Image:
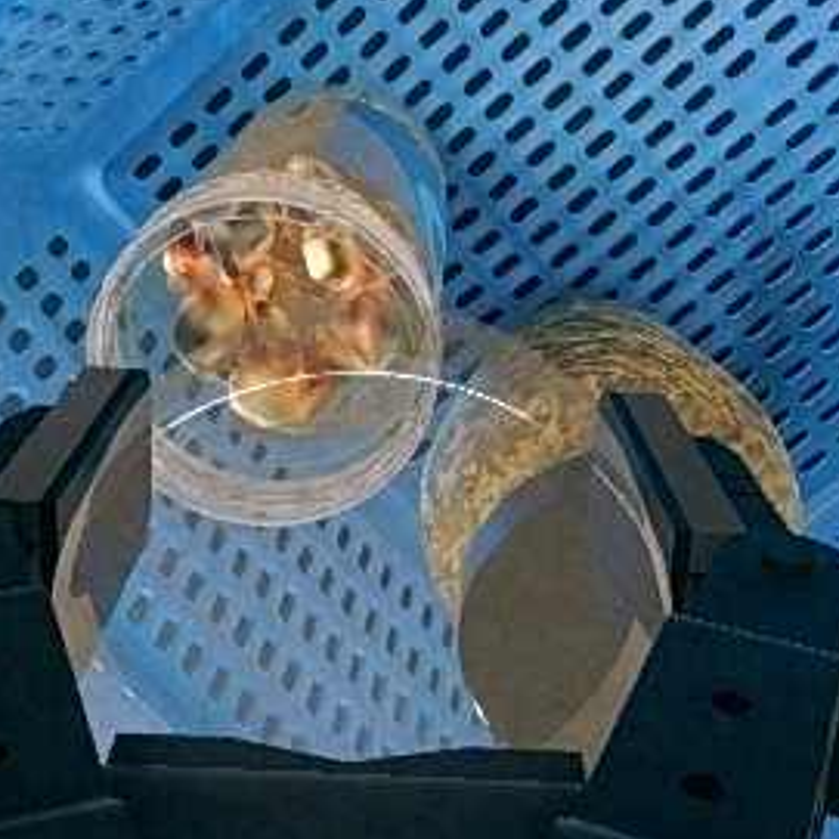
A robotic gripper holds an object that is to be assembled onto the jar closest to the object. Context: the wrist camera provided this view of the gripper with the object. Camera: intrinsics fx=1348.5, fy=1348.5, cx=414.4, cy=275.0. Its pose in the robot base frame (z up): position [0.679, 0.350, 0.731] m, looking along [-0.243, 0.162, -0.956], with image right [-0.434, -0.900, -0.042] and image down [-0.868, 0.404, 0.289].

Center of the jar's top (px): (261, 367)
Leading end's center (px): (365, 564)
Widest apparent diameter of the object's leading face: 560 px
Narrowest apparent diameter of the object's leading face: 497 px
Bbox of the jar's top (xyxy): [85, 193, 439, 527]
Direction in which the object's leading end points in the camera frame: [-0.01, -0.30, 0.95]
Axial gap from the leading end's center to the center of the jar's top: 76.3 mm
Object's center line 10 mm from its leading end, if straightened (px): (357, 619)
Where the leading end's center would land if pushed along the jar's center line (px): (404, 316)

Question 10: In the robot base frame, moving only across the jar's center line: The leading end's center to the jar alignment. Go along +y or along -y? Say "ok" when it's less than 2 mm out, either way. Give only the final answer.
+y

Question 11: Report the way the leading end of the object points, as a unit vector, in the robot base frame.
[0.03, 0.05, -1.00]

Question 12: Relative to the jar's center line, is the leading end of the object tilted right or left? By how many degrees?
3.1 degrees left

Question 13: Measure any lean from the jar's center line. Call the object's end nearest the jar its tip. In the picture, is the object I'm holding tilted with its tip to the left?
Yes

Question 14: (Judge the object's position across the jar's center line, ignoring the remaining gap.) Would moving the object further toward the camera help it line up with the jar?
No

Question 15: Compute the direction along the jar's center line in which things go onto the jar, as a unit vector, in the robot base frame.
[0.00, 0.00, -1.00]
